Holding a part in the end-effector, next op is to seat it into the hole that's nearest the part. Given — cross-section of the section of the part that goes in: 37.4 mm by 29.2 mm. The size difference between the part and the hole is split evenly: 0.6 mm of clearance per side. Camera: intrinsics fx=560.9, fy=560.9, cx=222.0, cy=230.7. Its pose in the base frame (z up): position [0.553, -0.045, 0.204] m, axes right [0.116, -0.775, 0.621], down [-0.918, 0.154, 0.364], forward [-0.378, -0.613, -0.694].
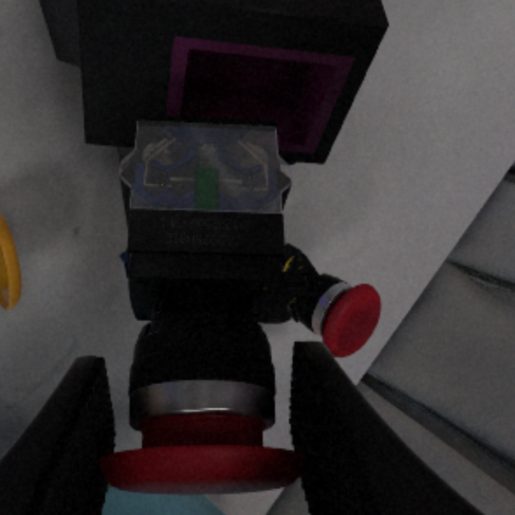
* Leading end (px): x=204, y=154
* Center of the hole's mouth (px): x=252, y=102
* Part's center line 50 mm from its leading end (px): x=202, y=350
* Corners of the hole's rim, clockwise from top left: x=188, y=48, x=337, y=65, x=304, y=145, x=177, y=134
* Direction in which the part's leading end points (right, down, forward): [-0.01, -0.88, 0.47]
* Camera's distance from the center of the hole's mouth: 15.9 cm
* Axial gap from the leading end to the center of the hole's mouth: 21 mm
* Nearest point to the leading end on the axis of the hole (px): x=257, y=159
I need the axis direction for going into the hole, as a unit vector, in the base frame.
[0.54, -0.45, -0.71]
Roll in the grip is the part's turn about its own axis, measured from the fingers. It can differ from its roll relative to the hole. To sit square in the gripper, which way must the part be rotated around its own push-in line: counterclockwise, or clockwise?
It must be rotated counterclockwise, by 6 degrees.
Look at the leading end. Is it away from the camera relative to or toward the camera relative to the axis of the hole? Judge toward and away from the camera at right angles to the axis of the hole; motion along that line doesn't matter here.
Toward
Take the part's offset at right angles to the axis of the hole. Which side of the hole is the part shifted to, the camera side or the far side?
The camera side, 3 mm.
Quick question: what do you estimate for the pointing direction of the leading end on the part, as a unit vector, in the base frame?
[0.63, -0.42, -0.65]
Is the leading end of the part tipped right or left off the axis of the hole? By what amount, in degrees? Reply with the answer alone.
Right, 2°
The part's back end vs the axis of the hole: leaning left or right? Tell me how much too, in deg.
Left, 2°
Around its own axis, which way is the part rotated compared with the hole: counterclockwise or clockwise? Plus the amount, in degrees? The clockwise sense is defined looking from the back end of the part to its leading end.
Counterclockwise, 5°
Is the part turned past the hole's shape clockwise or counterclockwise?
counterclockwise
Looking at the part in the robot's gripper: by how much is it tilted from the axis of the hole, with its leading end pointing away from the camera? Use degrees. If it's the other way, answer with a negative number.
-6
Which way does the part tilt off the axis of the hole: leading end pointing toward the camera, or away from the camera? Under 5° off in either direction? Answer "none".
Toward
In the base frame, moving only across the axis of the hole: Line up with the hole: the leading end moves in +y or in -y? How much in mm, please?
-y, 12 mm
